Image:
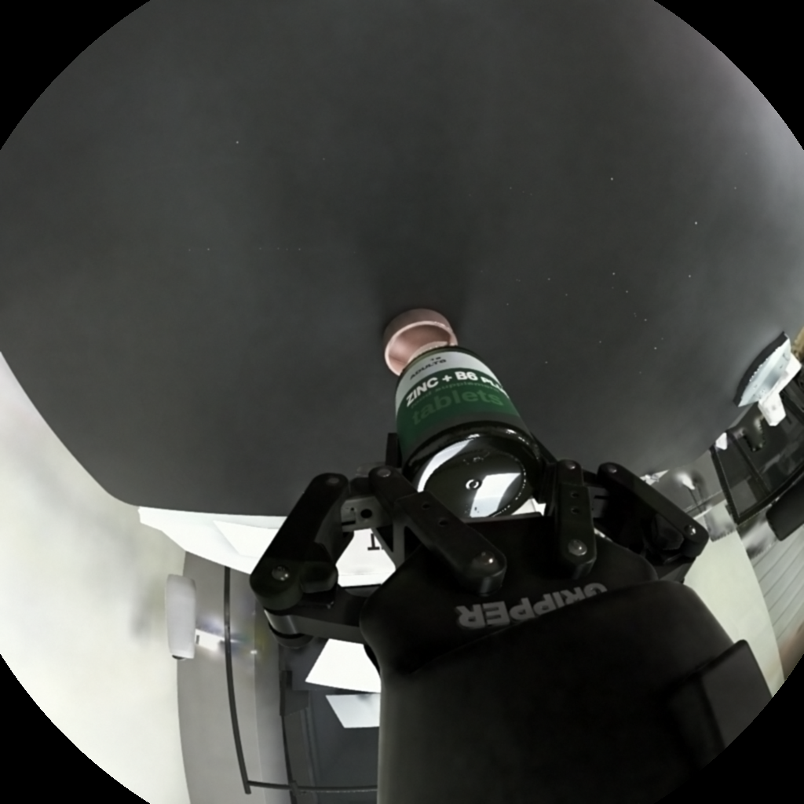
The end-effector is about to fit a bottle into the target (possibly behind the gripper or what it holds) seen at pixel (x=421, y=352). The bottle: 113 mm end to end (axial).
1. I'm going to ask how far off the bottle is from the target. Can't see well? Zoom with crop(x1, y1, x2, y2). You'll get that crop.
crop(240, 170, 600, 530)
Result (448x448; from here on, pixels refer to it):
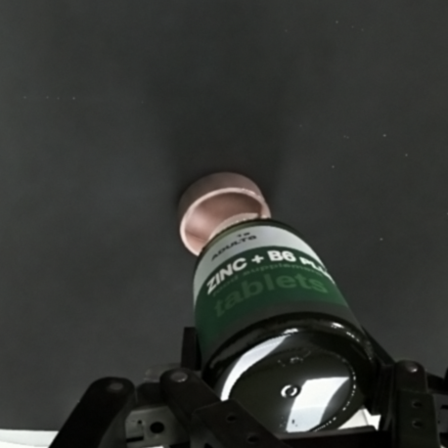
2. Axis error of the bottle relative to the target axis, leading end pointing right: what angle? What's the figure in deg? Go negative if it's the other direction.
0
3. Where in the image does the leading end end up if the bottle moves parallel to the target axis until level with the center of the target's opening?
[242, 235]
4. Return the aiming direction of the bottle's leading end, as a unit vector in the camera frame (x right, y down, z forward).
[-0.04, -0.51, 0.86]
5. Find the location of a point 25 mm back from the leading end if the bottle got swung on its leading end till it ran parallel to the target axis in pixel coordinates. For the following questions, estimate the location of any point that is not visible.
[257, 284]
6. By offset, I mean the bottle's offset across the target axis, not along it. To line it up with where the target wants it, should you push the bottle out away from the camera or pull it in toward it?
Pull in
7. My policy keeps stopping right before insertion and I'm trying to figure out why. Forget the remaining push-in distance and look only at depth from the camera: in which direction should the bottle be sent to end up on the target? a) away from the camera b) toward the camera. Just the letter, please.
b
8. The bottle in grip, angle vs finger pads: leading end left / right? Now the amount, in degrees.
1 degree left
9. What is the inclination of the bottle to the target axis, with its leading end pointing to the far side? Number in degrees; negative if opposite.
17
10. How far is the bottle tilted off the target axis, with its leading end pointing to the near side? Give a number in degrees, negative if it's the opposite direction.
-17
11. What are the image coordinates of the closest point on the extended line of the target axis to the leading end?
[231, 243]
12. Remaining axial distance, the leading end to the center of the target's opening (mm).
15.0 mm
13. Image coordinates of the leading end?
[247, 252]
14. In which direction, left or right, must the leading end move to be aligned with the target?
left
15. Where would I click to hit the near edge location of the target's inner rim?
[215, 193]
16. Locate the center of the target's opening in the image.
[226, 226]
